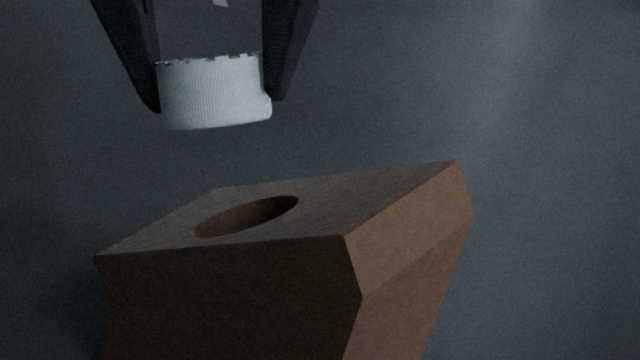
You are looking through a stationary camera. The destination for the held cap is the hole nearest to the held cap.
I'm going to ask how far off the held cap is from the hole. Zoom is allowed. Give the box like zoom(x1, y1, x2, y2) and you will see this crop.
zoom(90, 0, 380, 290)
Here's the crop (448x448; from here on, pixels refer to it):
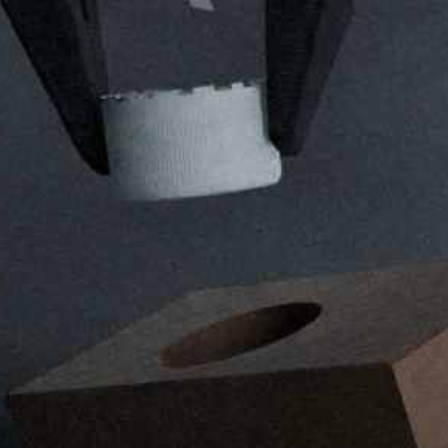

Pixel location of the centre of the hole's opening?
(239, 333)

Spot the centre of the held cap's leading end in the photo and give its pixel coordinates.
(198, 191)

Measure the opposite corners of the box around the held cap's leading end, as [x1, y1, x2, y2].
[114, 180, 281, 202]

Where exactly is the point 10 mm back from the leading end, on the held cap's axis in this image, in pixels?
(191, 134)

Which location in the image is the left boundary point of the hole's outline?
(156, 361)

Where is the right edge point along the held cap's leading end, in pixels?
(281, 181)

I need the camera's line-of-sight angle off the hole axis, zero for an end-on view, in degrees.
77 degrees

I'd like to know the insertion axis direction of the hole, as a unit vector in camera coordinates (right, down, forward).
[0.29, 0.93, 0.21]

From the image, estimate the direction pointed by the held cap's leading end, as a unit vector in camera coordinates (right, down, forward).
[0.10, 0.99, 0.12]

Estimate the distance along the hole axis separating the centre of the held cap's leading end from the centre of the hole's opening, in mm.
27 mm

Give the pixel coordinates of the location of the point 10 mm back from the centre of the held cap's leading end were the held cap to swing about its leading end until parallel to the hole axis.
(180, 137)

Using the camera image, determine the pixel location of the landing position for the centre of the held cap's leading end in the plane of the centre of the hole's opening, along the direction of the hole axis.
(244, 334)

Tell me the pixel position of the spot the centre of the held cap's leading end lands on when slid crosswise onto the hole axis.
(192, 191)

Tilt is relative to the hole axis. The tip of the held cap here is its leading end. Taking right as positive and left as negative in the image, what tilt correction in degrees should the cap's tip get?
12°

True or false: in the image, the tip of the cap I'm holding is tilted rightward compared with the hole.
False

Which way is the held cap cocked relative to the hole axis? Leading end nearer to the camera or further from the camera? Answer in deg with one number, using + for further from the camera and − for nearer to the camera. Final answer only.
-5

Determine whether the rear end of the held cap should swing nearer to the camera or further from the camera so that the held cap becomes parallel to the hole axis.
Nearer
